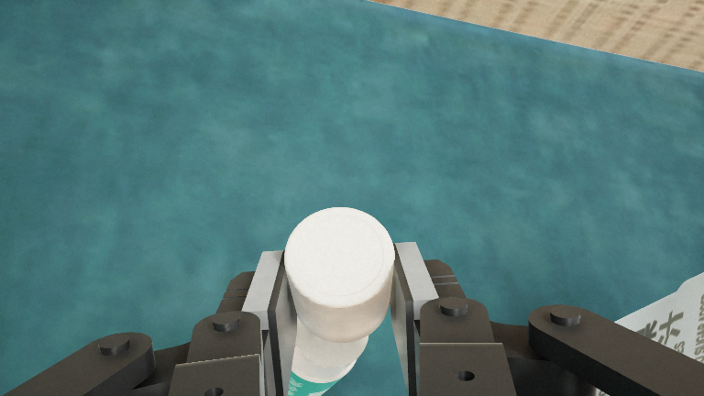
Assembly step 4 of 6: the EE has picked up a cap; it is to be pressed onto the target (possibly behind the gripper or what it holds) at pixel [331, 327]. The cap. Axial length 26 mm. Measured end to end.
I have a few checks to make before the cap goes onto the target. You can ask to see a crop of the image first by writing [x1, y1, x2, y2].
[240, 196, 440, 396]
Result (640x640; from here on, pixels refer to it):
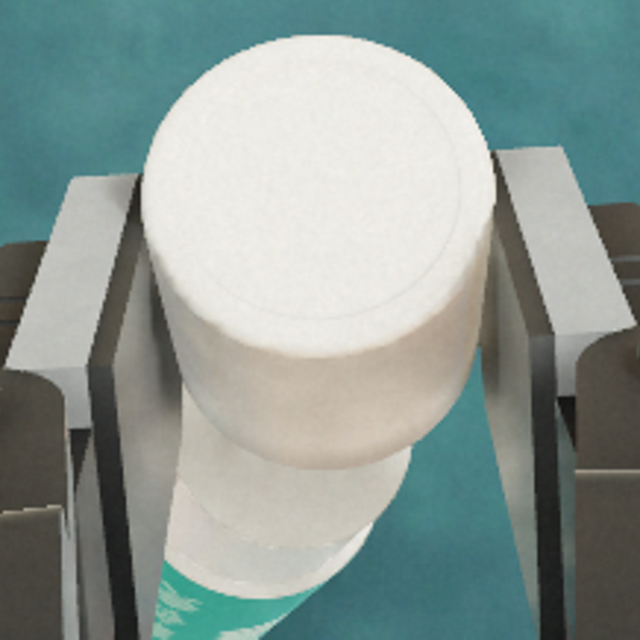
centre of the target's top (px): x=290, y=420
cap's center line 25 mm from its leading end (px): x=318, y=190
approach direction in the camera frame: [-0.25, 0.46, 0.85]
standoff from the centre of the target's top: 0.0123 m
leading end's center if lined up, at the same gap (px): x=324, y=377
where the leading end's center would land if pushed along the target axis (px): x=292, y=366
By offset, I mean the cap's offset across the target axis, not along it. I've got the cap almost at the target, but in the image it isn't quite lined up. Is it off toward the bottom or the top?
top
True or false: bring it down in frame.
True
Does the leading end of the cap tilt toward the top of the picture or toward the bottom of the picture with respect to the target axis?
down
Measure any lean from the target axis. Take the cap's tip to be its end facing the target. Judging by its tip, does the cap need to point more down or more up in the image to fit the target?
up
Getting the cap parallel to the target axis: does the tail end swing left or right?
right
